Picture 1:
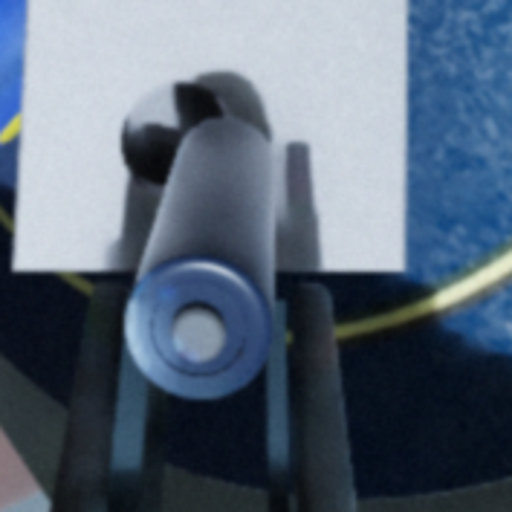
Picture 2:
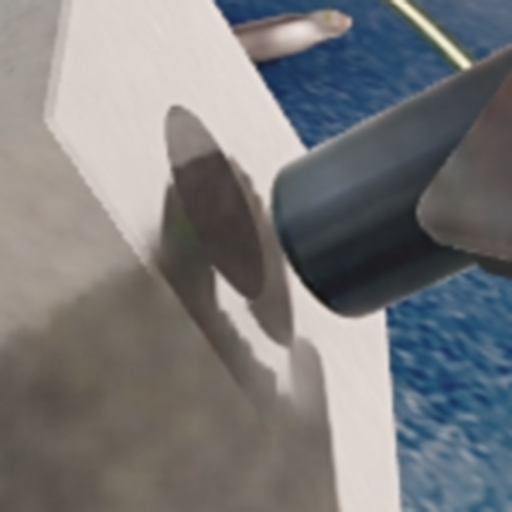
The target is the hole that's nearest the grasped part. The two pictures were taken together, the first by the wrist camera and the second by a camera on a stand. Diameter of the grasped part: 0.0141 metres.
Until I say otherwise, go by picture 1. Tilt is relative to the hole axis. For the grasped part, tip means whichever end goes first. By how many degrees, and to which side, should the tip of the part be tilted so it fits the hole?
11° to the left
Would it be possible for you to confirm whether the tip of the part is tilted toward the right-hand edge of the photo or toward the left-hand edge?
It is tilted toward the right-hand edge.
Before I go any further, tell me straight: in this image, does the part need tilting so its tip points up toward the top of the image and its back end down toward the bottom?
No
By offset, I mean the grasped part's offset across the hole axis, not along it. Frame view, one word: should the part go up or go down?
up
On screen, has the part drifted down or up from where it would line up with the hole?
Down
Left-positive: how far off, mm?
-6.0 mm
